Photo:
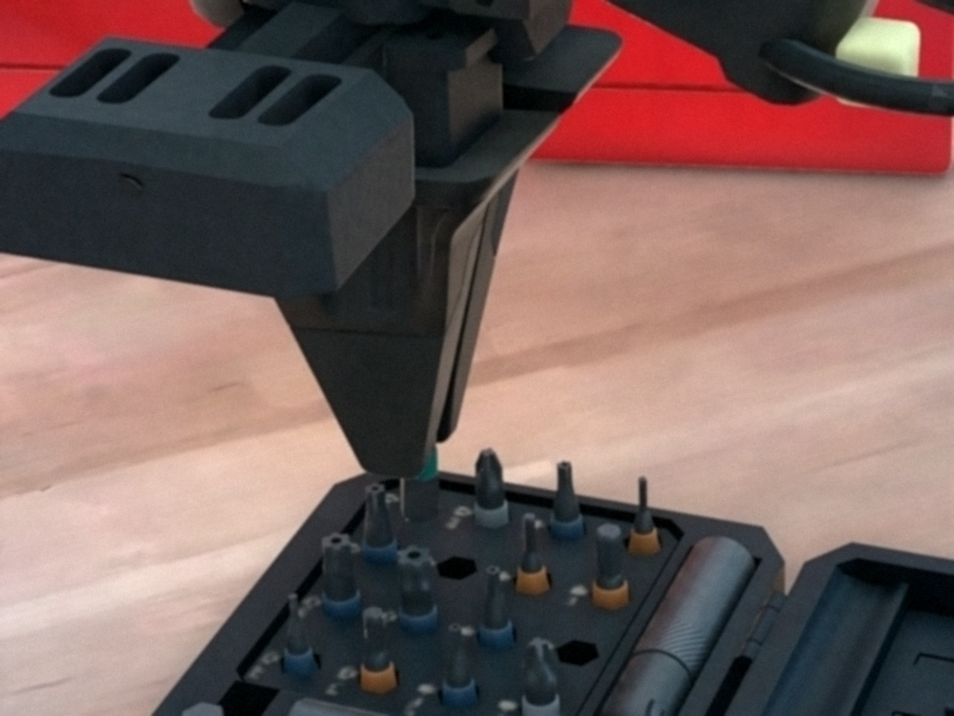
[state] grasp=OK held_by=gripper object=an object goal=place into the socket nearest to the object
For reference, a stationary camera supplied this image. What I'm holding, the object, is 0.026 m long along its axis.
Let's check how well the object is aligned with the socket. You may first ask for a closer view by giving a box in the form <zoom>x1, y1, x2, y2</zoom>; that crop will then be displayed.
<zoom>340, 420, 560, 640</zoom>
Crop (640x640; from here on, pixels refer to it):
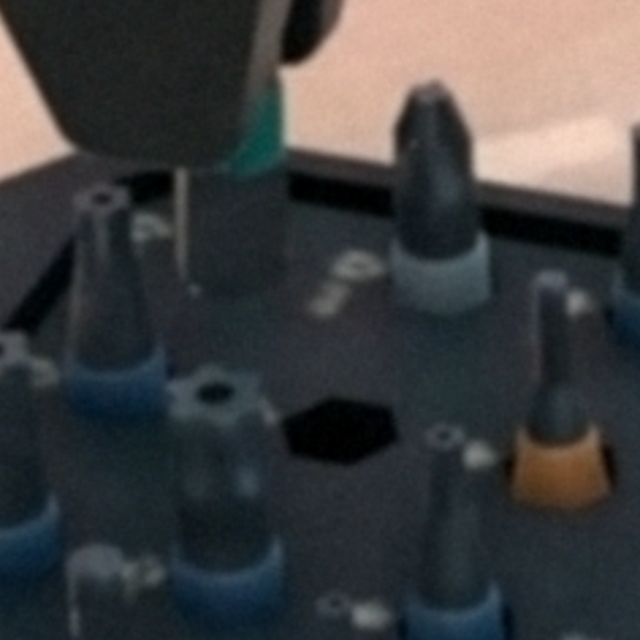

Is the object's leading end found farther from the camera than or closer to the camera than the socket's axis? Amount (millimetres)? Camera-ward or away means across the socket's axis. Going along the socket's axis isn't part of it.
Closer, 1.9 mm

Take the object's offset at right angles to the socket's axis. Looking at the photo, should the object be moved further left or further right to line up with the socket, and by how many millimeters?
Further right, 6.2 mm

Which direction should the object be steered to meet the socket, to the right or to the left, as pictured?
It should be steered to the right.

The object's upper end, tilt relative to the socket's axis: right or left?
Right

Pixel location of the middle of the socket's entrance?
(340, 431)

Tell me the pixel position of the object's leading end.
(231, 275)

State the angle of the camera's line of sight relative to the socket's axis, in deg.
56 degrees

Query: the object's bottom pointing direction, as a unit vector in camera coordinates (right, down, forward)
[-0.02, 0.86, 0.51]

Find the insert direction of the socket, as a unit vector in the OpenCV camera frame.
[0.05, 0.86, 0.50]

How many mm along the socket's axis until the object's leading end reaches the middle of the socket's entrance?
13.4 mm

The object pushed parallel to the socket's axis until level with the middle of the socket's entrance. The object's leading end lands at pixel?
(244, 455)

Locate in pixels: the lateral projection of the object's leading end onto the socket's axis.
(329, 252)
